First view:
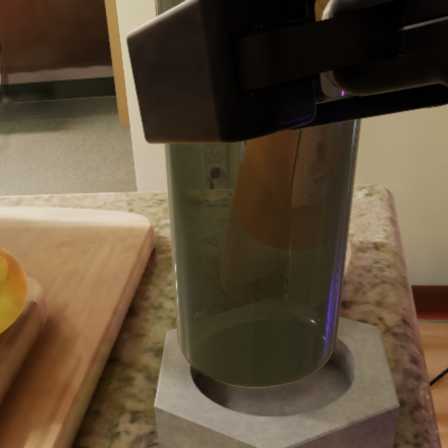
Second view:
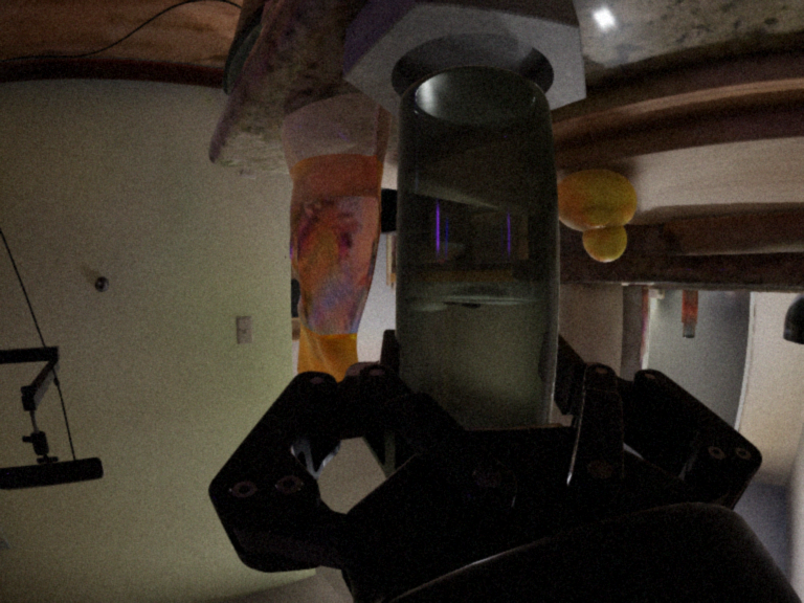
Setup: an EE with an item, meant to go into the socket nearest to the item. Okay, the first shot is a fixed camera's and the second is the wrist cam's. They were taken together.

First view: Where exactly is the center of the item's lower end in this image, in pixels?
[255, 347]
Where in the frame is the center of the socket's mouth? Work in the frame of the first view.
[271, 363]
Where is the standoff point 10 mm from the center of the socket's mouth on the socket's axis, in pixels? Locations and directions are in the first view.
[271, 345]
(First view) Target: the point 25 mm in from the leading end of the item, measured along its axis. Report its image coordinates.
[256, 299]
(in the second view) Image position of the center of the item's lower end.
[473, 99]
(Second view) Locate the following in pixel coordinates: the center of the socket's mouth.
[472, 81]
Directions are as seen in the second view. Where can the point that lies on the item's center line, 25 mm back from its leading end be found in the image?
[475, 147]
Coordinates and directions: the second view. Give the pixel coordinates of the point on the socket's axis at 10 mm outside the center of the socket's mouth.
[474, 100]
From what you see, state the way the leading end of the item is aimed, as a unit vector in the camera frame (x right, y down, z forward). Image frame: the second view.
[0.01, -1.00, -0.04]
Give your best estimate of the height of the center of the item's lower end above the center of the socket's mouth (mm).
3.7
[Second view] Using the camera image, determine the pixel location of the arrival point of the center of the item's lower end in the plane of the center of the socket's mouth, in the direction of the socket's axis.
[473, 92]
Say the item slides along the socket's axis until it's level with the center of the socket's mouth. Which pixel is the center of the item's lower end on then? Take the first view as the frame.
[255, 354]
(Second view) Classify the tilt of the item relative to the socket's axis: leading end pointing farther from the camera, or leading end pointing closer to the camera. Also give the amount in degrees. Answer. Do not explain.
0.6° farther
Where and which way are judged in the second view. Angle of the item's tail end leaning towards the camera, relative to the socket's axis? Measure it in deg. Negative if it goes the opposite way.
0.6
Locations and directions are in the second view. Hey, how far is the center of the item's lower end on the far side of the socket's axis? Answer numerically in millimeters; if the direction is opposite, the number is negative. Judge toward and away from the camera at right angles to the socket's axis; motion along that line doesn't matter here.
10.0
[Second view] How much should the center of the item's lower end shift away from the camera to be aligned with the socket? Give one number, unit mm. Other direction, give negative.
-10.0
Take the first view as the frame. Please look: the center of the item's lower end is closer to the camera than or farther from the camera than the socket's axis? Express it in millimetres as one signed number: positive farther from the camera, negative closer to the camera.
7.3
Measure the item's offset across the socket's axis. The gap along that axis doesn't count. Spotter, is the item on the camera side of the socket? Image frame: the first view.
No
